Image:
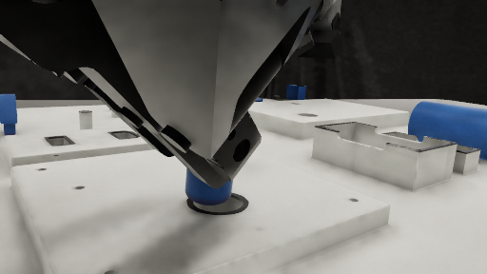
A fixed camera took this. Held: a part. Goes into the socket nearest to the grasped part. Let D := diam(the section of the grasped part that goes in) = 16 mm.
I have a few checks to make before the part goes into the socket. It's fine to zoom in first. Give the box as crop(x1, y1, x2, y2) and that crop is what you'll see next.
crop(150, 110, 270, 230)
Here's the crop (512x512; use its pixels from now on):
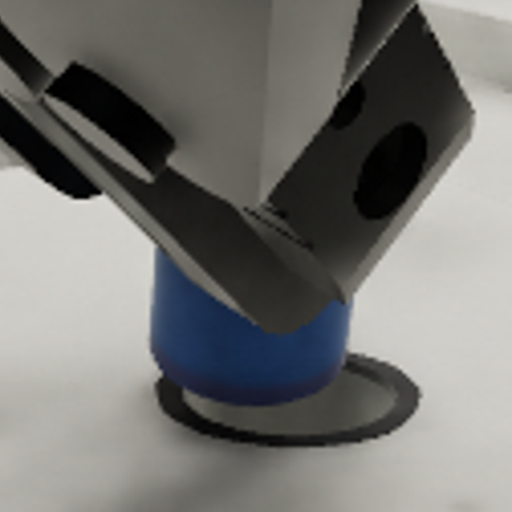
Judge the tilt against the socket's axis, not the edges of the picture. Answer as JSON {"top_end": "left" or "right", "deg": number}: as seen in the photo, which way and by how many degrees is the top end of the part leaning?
{"top_end": "right", "deg": 4}
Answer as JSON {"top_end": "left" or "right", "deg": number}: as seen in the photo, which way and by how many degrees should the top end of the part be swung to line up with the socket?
{"top_end": "left", "deg": 4}
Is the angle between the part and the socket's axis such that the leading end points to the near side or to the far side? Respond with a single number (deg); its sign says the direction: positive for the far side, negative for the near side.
15
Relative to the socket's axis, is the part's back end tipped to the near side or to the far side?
near side
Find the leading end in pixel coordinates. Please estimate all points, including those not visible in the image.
(247, 348)
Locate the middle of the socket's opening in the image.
(290, 391)
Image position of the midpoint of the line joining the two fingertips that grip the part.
(204, 95)
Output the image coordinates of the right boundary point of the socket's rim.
(397, 393)
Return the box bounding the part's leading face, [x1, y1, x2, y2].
[148, 292, 345, 411]
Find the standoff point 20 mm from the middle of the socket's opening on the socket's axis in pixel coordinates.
(299, 156)
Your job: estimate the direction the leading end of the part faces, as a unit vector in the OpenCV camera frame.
[-0.13, 0.88, 0.46]
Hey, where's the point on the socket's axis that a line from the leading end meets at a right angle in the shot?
(292, 343)
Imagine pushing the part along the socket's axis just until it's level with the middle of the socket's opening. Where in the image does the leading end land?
(246, 397)
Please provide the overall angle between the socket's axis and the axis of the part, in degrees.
16°
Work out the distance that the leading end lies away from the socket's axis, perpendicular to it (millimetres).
4 mm
